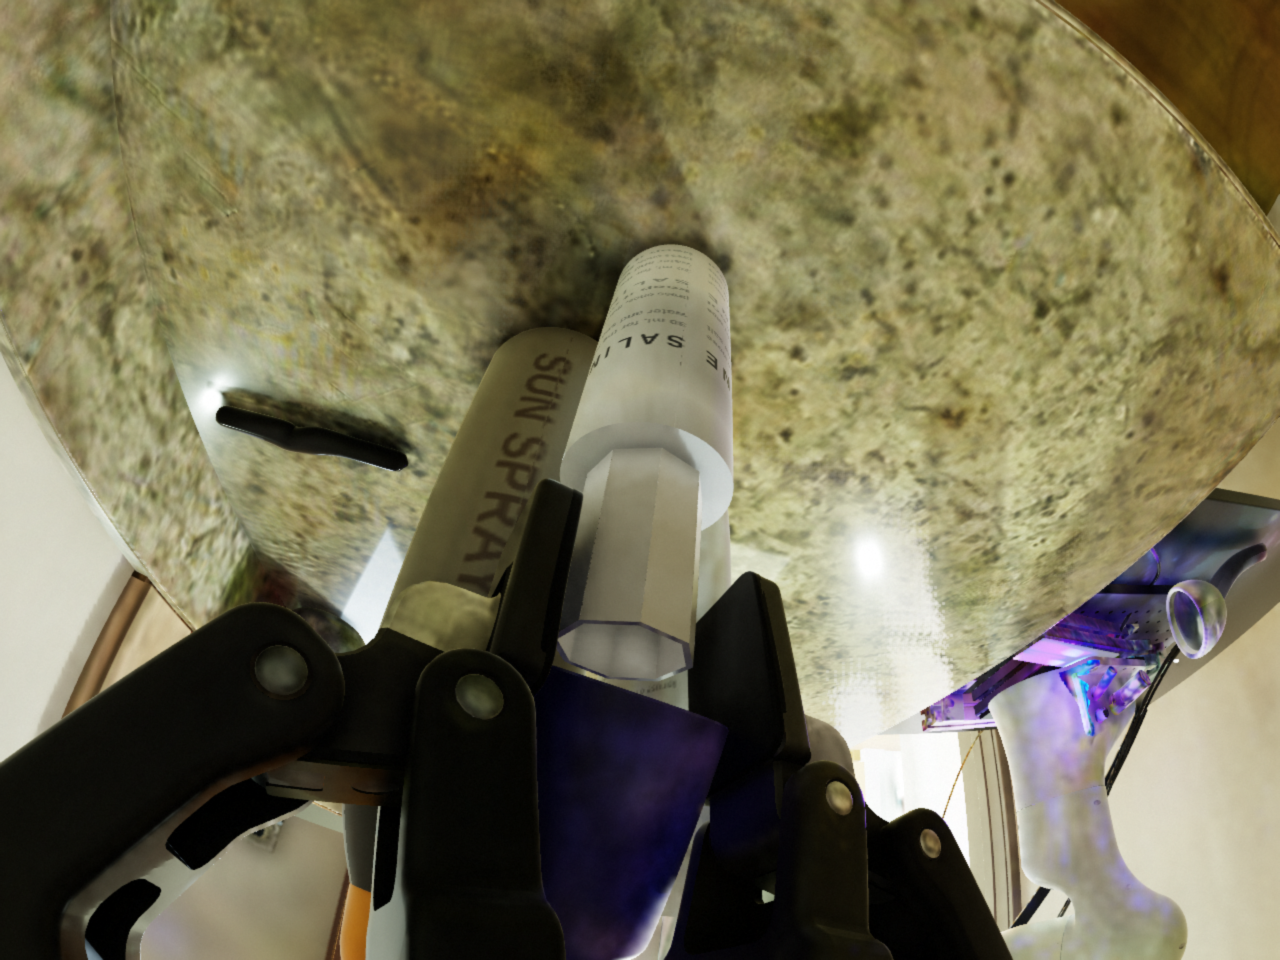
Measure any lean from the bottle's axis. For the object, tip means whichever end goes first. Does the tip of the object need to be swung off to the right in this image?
No.

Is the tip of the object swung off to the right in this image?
Yes.

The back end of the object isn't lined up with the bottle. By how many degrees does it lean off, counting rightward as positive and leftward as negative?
-11°

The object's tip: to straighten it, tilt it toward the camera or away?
Away, by 17°.

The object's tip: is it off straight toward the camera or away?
Toward, by 17°.
